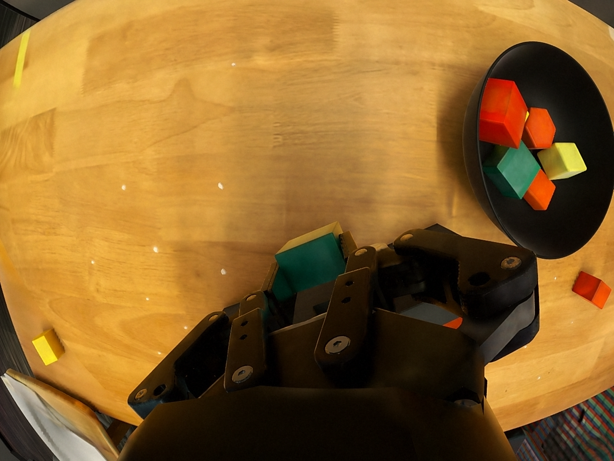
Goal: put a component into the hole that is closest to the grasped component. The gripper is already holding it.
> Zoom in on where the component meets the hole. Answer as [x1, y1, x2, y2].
[230, 210, 400, 380]
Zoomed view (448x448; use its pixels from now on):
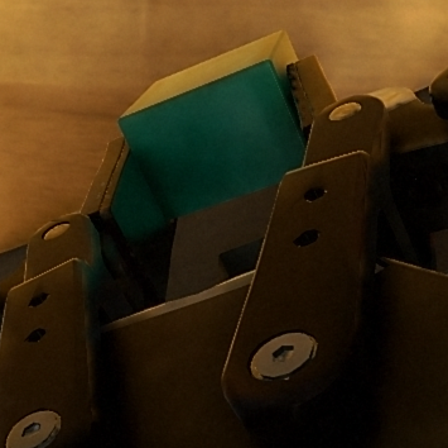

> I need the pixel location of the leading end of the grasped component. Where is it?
[249, 170]

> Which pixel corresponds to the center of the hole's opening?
[288, 259]

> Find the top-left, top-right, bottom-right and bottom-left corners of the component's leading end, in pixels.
[194, 169], [325, 121], [317, 170], [162, 223]

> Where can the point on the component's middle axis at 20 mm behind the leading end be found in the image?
[211, 87]

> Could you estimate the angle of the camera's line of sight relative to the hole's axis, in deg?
64°

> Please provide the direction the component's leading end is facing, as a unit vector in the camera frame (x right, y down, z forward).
[0.41, 0.90, 0.12]

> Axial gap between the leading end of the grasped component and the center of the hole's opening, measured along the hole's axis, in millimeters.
24.2 mm

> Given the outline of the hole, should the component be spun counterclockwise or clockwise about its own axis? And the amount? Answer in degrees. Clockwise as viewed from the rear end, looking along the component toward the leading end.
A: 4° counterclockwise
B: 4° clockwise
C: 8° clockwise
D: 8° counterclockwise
D

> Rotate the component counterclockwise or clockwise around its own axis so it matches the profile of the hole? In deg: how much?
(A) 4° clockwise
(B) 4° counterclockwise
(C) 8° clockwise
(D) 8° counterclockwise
D

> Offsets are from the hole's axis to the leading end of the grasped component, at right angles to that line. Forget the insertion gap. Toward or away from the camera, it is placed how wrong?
Too much toward the camera

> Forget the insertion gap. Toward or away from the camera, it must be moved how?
Away from the camera

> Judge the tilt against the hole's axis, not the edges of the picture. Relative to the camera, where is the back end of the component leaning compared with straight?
Away from the camera

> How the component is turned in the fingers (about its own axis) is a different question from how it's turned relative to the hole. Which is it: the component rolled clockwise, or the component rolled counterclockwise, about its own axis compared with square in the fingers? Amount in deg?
Clockwise, 8°

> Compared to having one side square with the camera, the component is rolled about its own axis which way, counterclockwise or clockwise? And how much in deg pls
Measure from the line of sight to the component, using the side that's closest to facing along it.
Clockwise, 17°
